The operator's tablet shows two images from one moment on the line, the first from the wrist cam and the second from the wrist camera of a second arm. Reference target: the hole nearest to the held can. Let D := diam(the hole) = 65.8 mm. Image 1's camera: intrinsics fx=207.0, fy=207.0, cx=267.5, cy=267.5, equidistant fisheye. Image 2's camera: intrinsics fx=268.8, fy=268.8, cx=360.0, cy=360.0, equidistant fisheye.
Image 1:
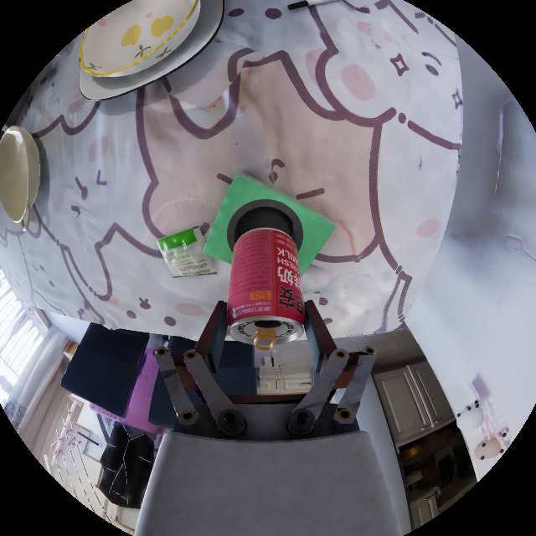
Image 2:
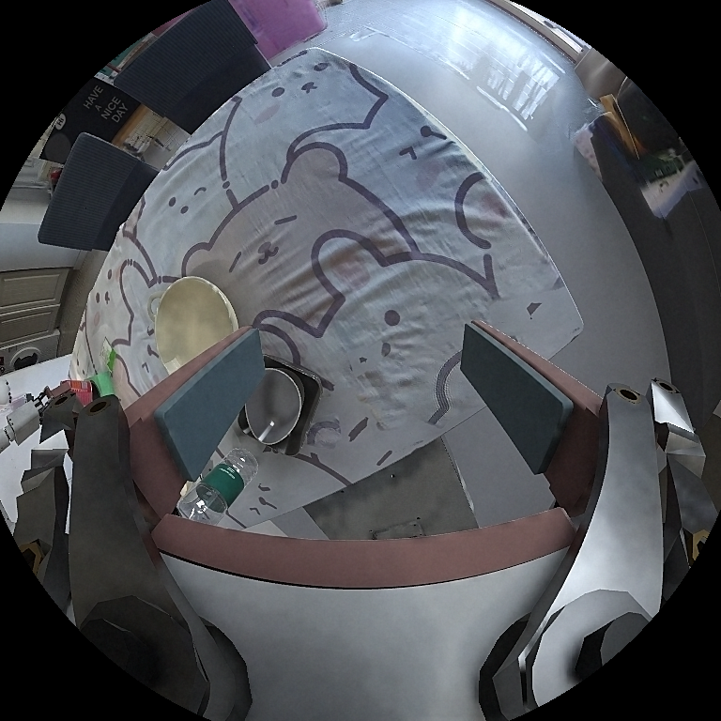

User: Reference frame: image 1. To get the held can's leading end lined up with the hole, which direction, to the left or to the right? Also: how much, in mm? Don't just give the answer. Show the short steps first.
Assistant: Leading end at (265, 250), hole at (265, 236)
Gap along the axis ≈ 12.6 mm
Pushed straight in, it lands at (265, 245)
Its miss has a component of 0.0 px to the right
Scale that way ≈ 0.94 px/mm
Offset = 0.0 / 0.94 = 0.0 mm
Answer: 0.0 mm
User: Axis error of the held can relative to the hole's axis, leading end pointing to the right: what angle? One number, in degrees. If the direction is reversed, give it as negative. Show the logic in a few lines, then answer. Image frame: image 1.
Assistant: Leading end at (265, 250)
50 mm back along its center line: (265, 292)
If it were straight, that would be at (265, 278)
The difference has a component of 0.2 px to the left
At about 1.19 px/mm, that's 0.2 / 1.19 = 0.2 mm
Its tail end leans asin(0.2 / 50) = 0° that way
Answer: 0
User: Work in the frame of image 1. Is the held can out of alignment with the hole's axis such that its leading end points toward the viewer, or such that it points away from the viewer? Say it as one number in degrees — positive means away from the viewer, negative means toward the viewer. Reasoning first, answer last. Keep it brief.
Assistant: If it were straight, the held can would be seen about 26° from end-on
It's seen about 47° from end-on
Its tail end leans 47 - 26 = 21° away from the viewer, so its leading end points toward the viewer
Answer: -21
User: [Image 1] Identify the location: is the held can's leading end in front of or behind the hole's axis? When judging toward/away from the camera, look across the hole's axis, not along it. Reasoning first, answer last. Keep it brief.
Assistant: Image 1: leading end at (265, 250), hole at (265, 236)
Image 2: leading end at (89, 393), hole at (95, 395)
Let g be the gap along the axis, d the offset away from image 1's camera, and s the offset to the right in image 1
s ≈ 0.0 mm
In image 1 it looks 14.2 mm out along the axis: 0.38 g + 0.92 d = 14.2
In image 2 it looks 13.2 mm out along the axis: 0.92 g + 0.16 d + 0.35 s = 13.2
Solving: g = 12.6 mm, d = 10.2 mm
Answer: Behind
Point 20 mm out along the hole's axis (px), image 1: (265, 244)
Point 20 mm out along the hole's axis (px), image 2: (89, 397)
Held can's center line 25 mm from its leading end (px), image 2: (81, 393)
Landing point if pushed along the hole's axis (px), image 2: (93, 391)
